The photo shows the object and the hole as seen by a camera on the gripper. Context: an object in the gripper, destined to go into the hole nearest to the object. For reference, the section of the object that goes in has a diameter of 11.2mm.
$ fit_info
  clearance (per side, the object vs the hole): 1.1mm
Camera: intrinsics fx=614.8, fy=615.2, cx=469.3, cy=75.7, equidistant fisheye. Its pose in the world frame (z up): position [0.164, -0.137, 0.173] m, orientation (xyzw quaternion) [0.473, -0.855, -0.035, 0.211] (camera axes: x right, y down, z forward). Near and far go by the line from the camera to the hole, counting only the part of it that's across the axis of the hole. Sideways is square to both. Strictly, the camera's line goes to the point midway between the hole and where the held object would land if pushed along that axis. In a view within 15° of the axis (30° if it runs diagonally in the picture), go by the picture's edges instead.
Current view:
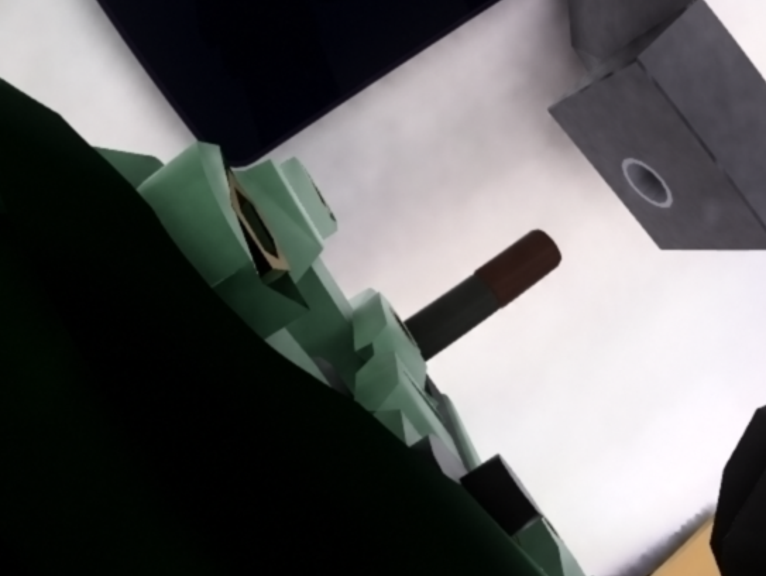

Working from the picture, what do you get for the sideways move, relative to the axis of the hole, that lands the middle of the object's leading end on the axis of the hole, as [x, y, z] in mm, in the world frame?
[0.3, -2.0, 9.4]

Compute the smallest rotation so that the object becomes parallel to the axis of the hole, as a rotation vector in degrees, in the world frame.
[-2, -2, 10]

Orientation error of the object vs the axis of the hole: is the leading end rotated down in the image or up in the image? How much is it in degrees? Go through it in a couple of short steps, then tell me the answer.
Leading end at (548, 245)
30 mm back along its center line: (451, 316)
If it were straight, that would be at (458, 327)
The difference has a component of 12.6 px up in the image
At about 4.25 px/mm, that's 12.6 / 4.25 = 3.0 mm
Its tail end leans asin(3.0 / 30) = 6° that way, so its leading end points down in the image
Answer: down, 6 degrees

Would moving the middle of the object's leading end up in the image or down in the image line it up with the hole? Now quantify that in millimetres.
down, 6.4 mm

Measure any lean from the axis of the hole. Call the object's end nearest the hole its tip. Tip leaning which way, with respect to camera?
Away from the camera.

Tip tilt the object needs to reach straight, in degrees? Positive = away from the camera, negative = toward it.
-8°

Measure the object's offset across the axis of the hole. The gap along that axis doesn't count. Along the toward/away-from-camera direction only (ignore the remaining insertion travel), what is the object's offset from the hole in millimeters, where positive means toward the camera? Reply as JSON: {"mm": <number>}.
{"mm": -7.2}

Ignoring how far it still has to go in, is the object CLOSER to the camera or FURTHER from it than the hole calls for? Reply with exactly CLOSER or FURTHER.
FURTHER
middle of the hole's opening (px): (646, 183)
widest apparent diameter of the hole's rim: 53 px
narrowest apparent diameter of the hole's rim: 22 px
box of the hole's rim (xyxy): [626, 163, 667, 202]
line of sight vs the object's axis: 68 degrees
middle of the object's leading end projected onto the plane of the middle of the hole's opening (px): (621, 174)
